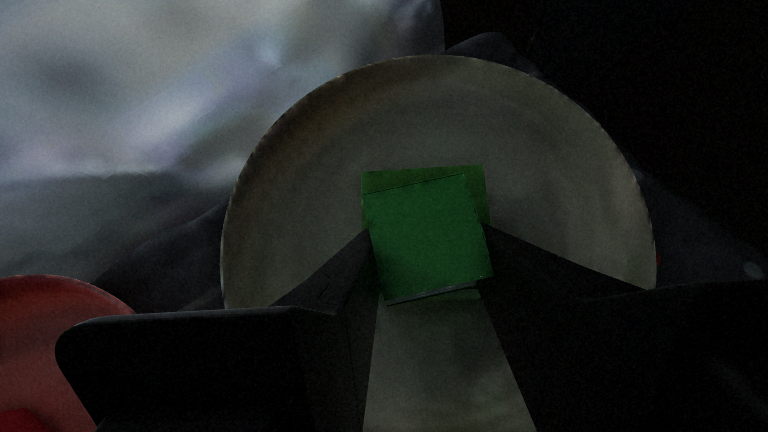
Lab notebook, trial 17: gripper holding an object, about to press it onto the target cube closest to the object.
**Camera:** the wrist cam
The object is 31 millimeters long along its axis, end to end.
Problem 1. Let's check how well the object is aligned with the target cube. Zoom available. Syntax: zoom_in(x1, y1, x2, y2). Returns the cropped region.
zoom_in(310, 60, 640, 390)
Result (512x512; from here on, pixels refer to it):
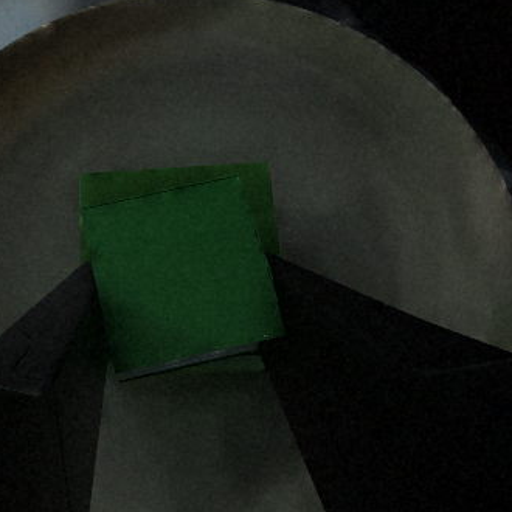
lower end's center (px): [169, 301]
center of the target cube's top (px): [178, 256]
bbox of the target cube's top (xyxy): [79, 160, 294, 361]
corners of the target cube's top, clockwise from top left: [79, 172], [269, 160], [294, 354], [79, 361]
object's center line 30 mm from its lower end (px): [181, 268]
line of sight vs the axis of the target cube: 17.1°
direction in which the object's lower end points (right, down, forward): [0.03, 0.31, 0.95]
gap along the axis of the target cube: 3.6 mm
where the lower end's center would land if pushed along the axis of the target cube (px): [169, 305]
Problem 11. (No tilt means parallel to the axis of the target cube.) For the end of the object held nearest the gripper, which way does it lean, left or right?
right
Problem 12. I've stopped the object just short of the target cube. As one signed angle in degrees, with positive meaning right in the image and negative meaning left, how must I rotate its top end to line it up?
-4.0°
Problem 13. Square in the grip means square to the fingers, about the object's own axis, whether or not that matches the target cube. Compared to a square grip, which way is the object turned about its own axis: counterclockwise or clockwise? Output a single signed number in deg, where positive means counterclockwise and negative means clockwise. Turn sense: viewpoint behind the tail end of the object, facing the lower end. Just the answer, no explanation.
+9.5
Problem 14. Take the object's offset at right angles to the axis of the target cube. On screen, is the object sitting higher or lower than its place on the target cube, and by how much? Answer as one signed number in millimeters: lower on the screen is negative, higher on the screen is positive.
-12.2 mm
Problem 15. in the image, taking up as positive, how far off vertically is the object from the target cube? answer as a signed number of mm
-12.2 mm
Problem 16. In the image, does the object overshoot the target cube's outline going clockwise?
No.
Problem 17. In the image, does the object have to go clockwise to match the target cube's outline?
Yes.
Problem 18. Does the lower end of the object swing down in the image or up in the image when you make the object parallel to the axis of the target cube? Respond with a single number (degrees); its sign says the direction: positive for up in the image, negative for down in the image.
-0.7
